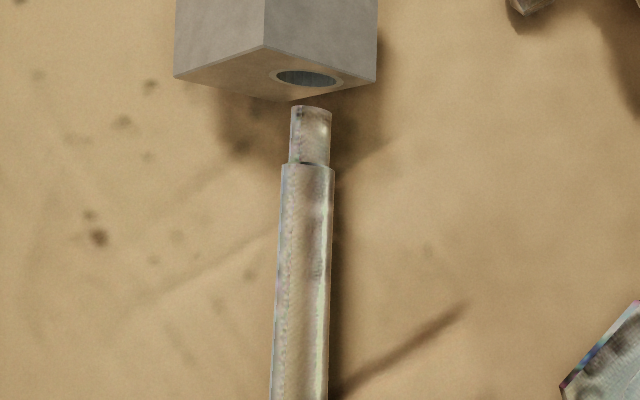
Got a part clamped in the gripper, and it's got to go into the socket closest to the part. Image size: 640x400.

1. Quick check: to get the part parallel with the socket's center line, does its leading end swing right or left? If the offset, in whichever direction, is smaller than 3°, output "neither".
neither
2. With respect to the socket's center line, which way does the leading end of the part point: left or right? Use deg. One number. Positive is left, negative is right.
-0.8
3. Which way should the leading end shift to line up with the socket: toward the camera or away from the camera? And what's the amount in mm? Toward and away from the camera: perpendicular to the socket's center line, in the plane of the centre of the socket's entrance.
Away, 0.2 mm
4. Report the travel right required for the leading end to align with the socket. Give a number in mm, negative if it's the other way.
-1.6
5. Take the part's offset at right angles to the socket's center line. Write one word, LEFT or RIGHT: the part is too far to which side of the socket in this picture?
RIGHT
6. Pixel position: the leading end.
(311, 110)
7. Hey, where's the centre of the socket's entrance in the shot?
(306, 79)
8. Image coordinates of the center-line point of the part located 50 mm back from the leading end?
(303, 292)
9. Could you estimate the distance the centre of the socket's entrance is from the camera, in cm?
15.0 cm
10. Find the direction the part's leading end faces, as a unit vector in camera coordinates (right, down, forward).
[0.04, -1.00, 0.06]
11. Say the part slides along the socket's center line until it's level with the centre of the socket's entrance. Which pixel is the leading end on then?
(312, 79)
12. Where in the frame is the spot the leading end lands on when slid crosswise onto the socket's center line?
(305, 110)
